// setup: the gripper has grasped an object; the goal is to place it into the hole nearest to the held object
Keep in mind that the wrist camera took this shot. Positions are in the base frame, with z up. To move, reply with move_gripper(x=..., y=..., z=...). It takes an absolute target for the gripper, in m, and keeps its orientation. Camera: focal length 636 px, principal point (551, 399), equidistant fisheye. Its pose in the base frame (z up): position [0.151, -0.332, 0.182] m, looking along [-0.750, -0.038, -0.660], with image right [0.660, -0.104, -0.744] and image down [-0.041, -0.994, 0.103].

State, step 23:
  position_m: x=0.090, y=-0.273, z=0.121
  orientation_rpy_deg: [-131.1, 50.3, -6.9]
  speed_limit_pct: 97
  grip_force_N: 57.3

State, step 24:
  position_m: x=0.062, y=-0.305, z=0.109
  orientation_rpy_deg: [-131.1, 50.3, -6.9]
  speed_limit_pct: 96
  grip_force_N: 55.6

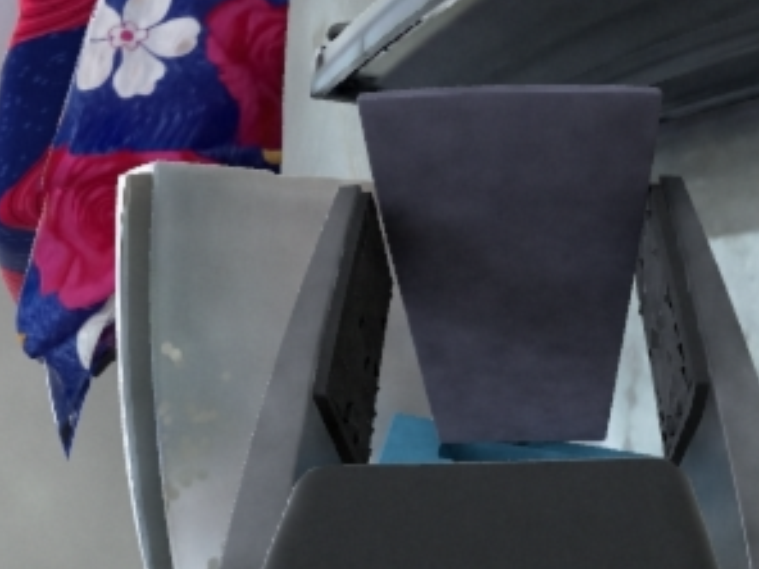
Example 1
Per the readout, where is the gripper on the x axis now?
0.062 m

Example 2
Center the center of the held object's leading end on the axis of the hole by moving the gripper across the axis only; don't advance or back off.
move_gripper(x=0.065, y=-0.309, z=0.110)

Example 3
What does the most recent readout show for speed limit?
96%
